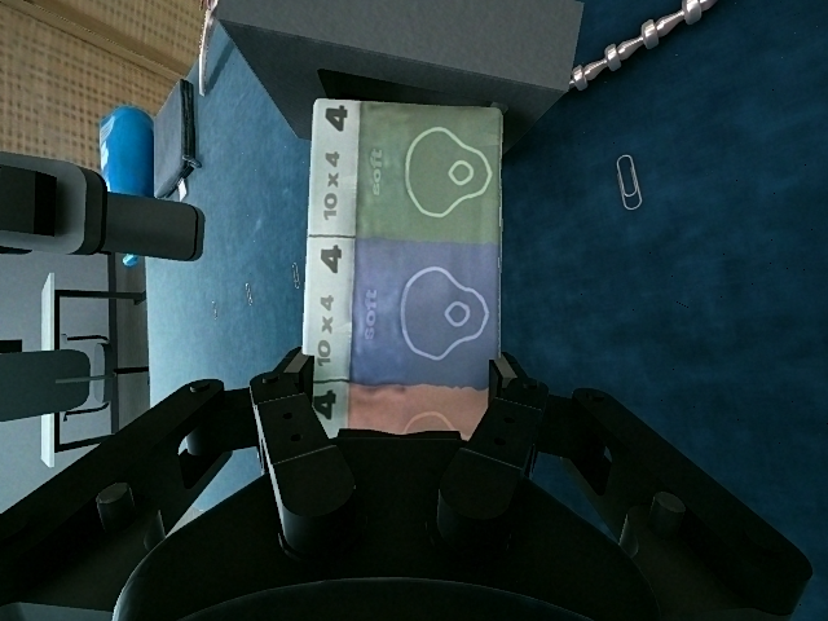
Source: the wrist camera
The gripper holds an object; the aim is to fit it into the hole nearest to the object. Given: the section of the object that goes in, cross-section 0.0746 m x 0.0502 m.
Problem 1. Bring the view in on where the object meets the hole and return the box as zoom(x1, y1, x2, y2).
zoom(230, 0, 740, 510)
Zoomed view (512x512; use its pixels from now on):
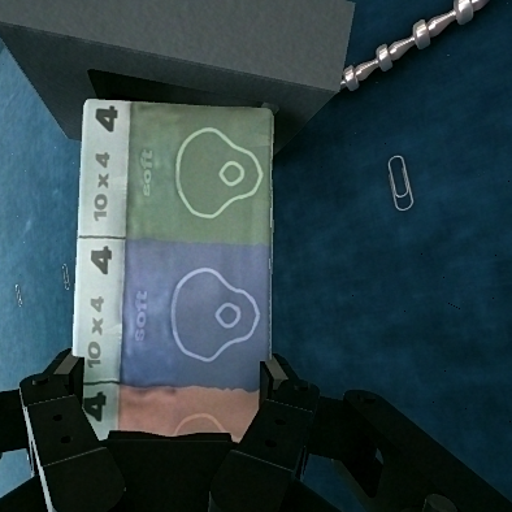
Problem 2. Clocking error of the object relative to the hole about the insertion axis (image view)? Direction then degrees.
CCW 4 deg
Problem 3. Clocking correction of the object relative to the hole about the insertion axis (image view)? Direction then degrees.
CW 4 deg
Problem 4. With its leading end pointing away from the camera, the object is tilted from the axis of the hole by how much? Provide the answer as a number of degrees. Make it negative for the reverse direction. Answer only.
9
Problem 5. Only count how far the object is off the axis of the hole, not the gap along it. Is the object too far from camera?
No
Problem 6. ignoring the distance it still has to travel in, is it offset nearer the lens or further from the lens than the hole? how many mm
nearer the lens, 4.9 mm
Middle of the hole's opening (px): (181, 116)
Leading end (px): (178, 134)
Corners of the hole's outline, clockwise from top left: (85, 66), (281, 105), (247, 151), (106, 125)
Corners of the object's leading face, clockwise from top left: (84, 95), (272, 104), (246, 162), (108, 156)
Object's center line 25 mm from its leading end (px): (176, 188)
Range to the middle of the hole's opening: 18.5 cm
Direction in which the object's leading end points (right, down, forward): [0.03, -1.00, 0.04]
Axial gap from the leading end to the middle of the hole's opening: 9.7 mm
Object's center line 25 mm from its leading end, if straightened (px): (170, 190)
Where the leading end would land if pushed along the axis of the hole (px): (181, 112)
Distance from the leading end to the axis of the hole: 4.9 mm
